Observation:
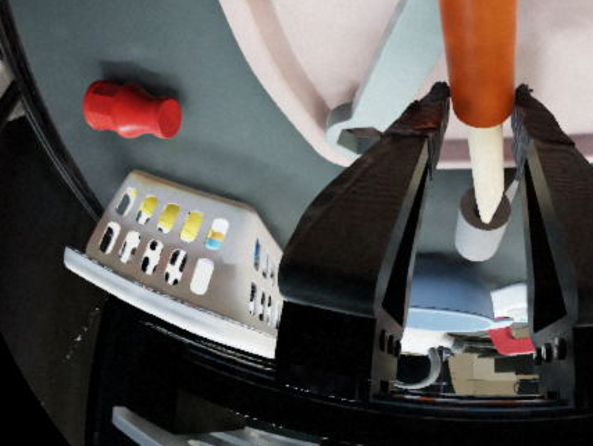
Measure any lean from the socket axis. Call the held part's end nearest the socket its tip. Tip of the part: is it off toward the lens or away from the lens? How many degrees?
Away from the lens, 2.6°

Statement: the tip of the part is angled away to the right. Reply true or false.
true

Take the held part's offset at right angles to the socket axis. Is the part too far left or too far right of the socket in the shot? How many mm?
Right, 3.0 mm

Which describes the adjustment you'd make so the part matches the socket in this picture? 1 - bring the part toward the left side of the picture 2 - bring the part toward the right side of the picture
1

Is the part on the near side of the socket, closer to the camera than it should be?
Yes

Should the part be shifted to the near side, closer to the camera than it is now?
No

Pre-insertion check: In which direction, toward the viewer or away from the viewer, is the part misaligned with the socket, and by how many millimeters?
Toward the viewer, 3.2 mm
